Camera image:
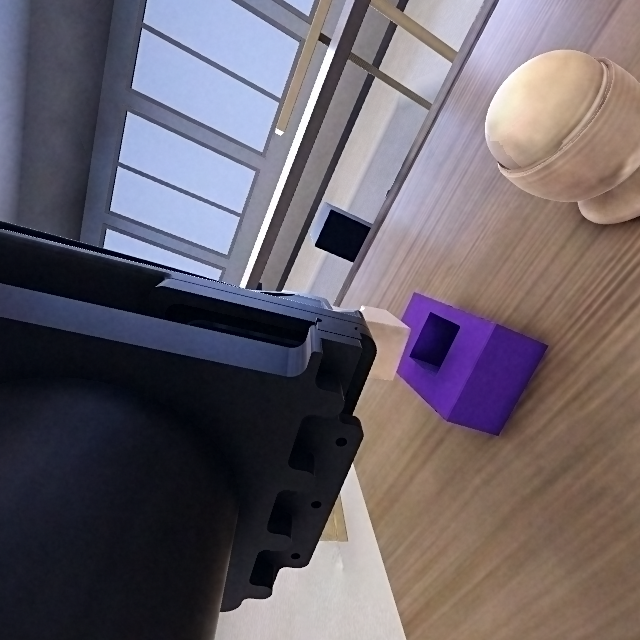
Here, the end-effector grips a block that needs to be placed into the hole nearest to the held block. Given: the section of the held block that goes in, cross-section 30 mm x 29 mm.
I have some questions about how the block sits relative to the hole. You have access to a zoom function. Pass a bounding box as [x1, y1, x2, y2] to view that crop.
[350, 290, 540, 480]
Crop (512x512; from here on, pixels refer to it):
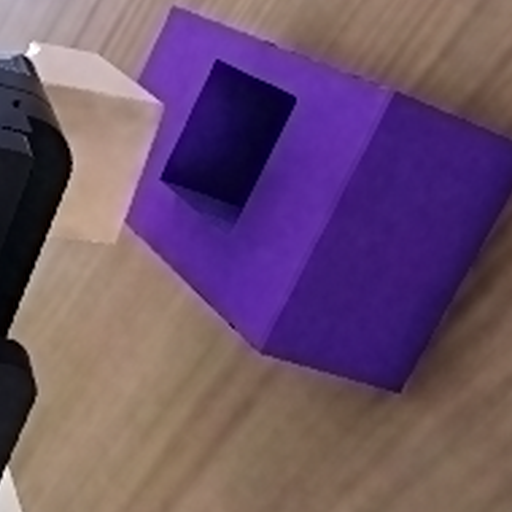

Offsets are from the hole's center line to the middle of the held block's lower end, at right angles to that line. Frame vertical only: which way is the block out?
Toward the bottom

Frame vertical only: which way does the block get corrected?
Toward the top

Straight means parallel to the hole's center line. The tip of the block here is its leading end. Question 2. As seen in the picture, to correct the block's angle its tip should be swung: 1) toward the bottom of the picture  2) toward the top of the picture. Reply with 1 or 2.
1

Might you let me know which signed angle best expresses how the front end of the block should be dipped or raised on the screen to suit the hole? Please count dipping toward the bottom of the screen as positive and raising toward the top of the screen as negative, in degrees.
+8°

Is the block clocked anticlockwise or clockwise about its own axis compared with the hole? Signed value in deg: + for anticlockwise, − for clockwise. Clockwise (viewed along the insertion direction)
-4

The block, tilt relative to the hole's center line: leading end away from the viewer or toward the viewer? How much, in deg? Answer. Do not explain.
2° away

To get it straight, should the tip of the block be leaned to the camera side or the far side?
Lean it 2° to the camera side.

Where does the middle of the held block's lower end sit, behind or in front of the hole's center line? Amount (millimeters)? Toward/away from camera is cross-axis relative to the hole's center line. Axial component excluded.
4 mm in front

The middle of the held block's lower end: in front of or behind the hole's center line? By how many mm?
4 mm in front

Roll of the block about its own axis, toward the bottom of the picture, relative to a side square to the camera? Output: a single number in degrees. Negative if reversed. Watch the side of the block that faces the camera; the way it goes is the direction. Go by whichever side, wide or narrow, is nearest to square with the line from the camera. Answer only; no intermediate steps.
19
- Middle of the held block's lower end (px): (109, 145)
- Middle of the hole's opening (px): (222, 142)
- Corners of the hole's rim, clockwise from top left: (216, 58), (298, 96), (228, 237), (158, 180)
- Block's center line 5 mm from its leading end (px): (88, 141)
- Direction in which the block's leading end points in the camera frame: [0.93, 0.17, 0.33]
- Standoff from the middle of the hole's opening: 27 mm
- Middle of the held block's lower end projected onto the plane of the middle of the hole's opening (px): (218, 183)
